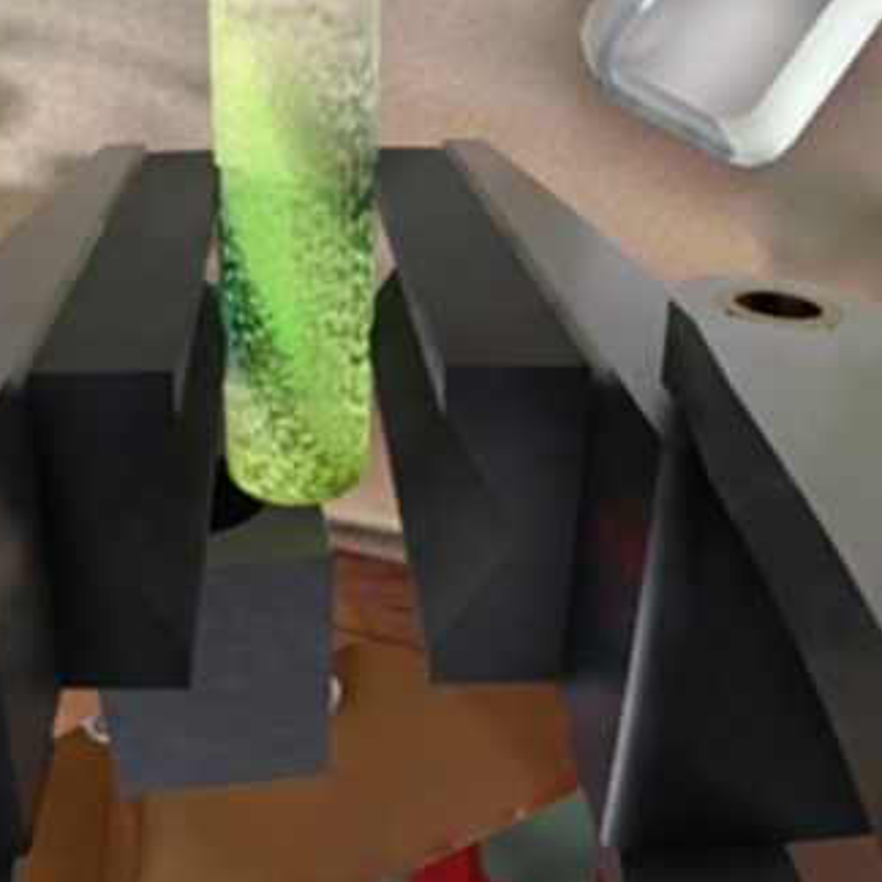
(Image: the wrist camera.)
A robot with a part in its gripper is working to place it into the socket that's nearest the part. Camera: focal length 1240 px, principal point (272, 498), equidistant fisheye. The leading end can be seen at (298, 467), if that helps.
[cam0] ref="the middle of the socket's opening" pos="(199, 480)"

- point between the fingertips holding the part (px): (296, 248)
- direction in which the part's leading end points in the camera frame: [0.02, 0.81, 0.58]
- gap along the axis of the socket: 0.7 cm

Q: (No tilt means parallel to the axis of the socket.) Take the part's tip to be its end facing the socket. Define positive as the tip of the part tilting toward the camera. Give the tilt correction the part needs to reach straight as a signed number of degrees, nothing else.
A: -8

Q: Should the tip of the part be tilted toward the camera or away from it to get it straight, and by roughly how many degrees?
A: Away from the camera, 8°

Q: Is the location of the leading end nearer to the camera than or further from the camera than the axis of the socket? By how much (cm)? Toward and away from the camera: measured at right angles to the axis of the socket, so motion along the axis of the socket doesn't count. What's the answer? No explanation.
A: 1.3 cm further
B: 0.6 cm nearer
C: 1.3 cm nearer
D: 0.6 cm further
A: B

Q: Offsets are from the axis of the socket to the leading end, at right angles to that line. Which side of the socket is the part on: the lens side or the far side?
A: the lens side
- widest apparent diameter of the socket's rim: 151 px
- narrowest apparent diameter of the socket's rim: 103 px
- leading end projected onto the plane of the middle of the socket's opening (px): (298, 512)
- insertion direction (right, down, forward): [0.02, 0.72, 0.69]
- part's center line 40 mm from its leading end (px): (295, 97)
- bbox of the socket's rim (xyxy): [123, 431, 275, 535]
